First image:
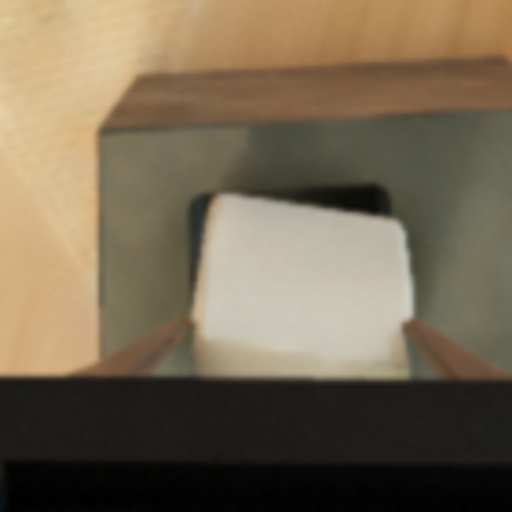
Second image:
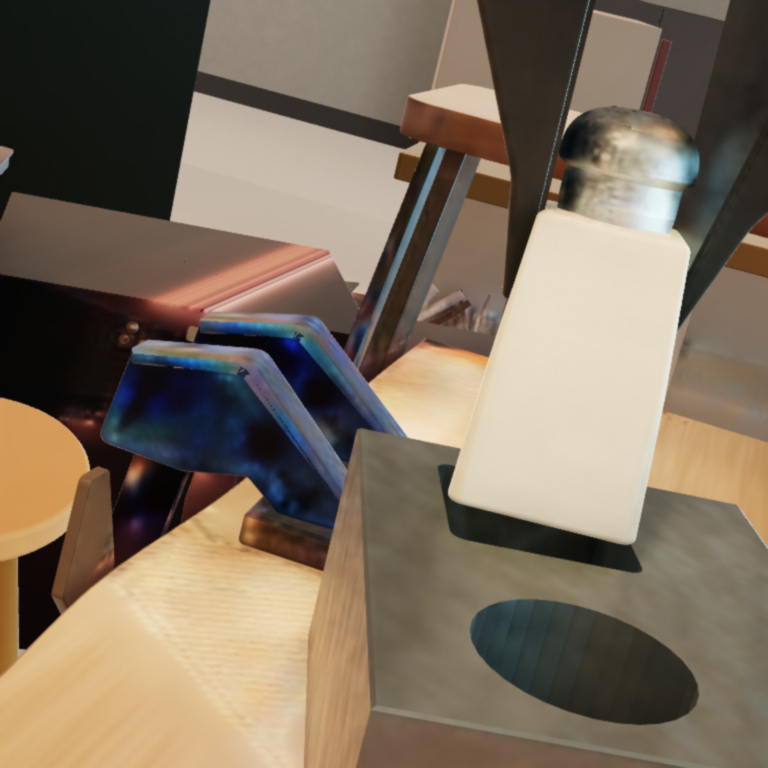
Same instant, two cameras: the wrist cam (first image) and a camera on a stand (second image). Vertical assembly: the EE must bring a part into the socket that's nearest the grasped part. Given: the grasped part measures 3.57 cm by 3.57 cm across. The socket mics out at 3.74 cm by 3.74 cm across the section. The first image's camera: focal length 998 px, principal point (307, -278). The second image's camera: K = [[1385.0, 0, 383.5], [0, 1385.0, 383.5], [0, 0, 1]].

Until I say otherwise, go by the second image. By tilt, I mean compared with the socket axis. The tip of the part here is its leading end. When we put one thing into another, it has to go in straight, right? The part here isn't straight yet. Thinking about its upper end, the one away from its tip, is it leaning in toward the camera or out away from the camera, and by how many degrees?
Out away from the camera, 4 degrees.
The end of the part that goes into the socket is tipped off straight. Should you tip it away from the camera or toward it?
away
